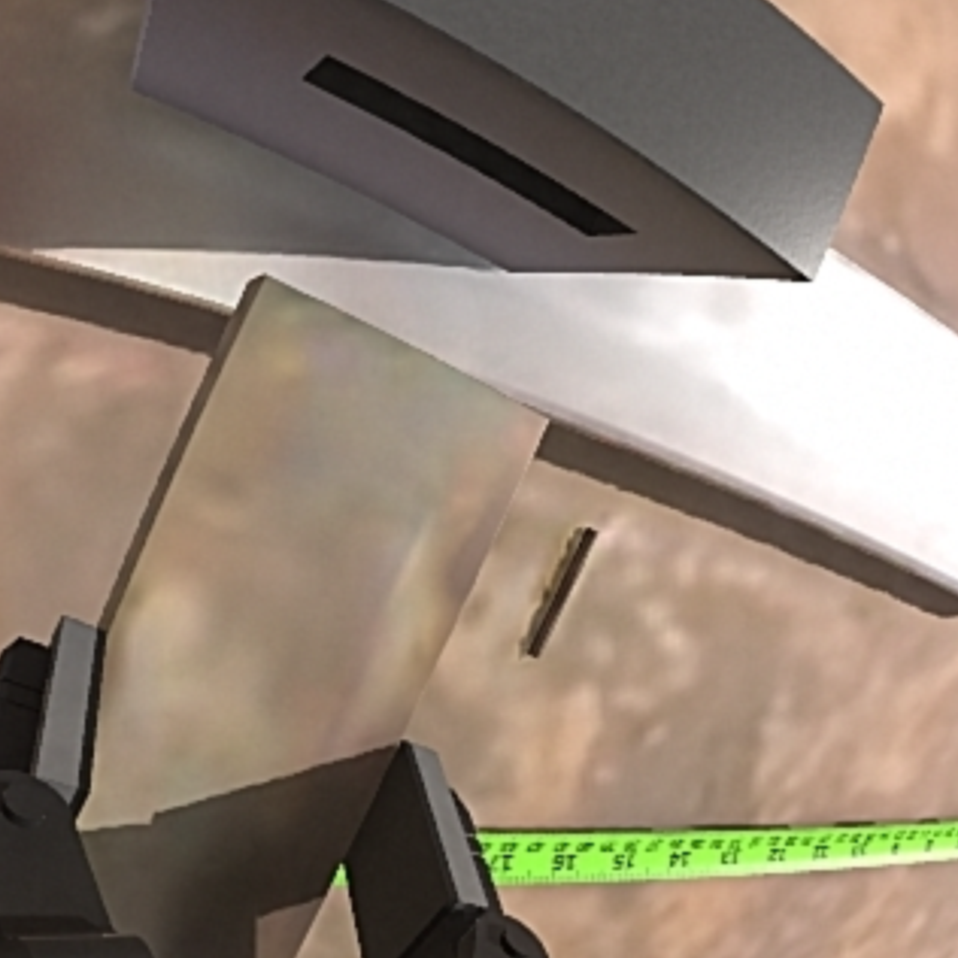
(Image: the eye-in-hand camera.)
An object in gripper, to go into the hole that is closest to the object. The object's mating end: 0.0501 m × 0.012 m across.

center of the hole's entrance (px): (472, 151)
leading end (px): (402, 348)
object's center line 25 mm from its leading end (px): (336, 496)
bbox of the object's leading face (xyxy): [247, 273, 551, 418]
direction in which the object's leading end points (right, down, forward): [0.40, -0.90, -0.15]
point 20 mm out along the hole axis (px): (419, 262)
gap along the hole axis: 33.3 mm
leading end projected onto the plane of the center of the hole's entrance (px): (491, 160)
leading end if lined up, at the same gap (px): (383, 339)
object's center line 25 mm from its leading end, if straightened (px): (334, 495)
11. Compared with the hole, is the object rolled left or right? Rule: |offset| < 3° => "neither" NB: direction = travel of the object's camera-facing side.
neither
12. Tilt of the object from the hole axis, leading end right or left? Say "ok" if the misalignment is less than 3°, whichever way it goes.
ok
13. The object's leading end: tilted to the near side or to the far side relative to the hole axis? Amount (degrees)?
5.3° to the far side
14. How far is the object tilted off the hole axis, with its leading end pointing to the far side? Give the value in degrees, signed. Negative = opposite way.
+5.3
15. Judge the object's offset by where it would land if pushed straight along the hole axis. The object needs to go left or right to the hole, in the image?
Left
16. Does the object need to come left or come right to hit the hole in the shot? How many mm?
Left, 3.3 mm
